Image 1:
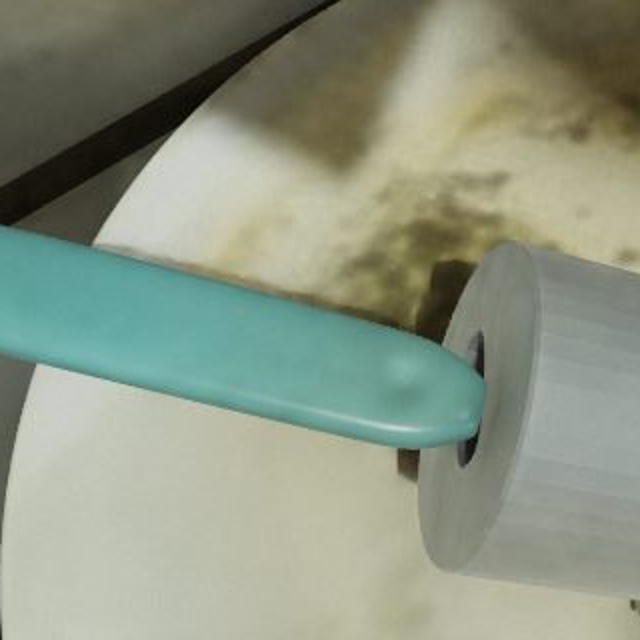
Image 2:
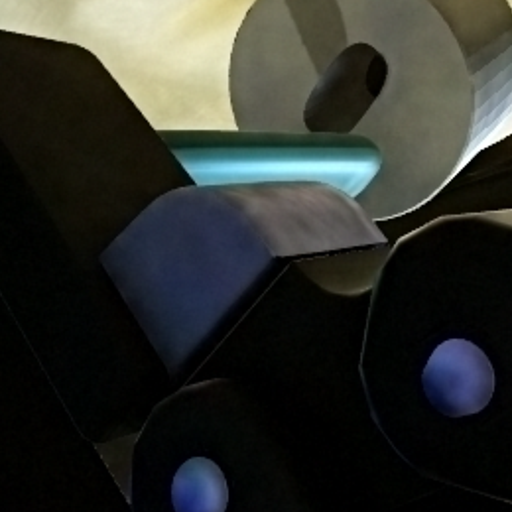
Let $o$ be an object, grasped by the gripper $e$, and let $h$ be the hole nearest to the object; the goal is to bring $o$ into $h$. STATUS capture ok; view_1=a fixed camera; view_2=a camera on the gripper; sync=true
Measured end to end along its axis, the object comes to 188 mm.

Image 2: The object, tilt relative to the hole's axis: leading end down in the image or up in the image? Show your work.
Leading end at (365, 172)
30 mm back along its center line: (278, 177)
If it were straight, that would be at (288, 232)
The difference has a component of 50.7 px up in the image
At about 6.68 px/mm, that's 50.7 / 6.68 = 7.6 mm
Its back end leans asin(7.6 / 30) = 15° that way, so its leading end points down in the image
So: Down
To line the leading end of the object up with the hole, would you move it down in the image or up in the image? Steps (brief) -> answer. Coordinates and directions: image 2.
Leading end at (365, 172), hole at (344, 93)
Gap along the axis ≈ 2.3 mm
Pushed straight in, it lands at (370, 168)
Its miss has a component of 72.3 px down in the image
Scale that way ≈ 5.63 px/mm
Offset = 72.3 / 5.63 = 12.8 mm
So: Up
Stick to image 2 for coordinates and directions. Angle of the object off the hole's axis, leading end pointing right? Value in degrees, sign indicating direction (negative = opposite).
4
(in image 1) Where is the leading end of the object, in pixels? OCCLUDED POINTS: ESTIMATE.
(482, 409)
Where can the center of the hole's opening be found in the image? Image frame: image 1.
(470, 396)
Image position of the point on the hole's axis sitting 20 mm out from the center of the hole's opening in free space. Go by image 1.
(333, 368)
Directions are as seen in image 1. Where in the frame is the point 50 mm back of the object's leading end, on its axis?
(96, 311)
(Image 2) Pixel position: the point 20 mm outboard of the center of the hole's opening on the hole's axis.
(294, 121)
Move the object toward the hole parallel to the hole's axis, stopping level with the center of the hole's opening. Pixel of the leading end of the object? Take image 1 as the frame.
(499, 413)
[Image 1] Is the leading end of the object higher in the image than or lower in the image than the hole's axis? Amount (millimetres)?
Lower, 1.3 mm
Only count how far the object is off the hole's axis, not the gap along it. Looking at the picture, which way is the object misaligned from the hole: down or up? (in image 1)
Down
